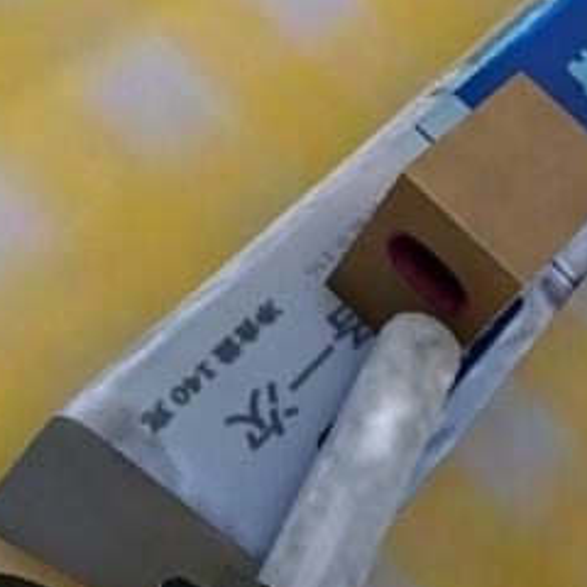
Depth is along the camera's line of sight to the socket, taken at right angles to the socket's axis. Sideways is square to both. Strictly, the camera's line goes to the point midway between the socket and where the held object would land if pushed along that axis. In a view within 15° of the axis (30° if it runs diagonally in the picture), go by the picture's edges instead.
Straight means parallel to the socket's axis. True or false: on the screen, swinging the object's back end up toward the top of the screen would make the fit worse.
False
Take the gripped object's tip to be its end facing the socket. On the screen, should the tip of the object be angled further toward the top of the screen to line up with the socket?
No
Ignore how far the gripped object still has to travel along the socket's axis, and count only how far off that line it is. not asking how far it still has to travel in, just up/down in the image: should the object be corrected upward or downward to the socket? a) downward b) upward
b
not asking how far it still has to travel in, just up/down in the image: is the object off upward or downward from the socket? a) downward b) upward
a
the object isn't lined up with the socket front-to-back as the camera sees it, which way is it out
back, away from the camera
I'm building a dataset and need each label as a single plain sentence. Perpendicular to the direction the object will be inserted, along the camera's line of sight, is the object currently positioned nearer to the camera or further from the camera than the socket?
It is positioned further from the camera.
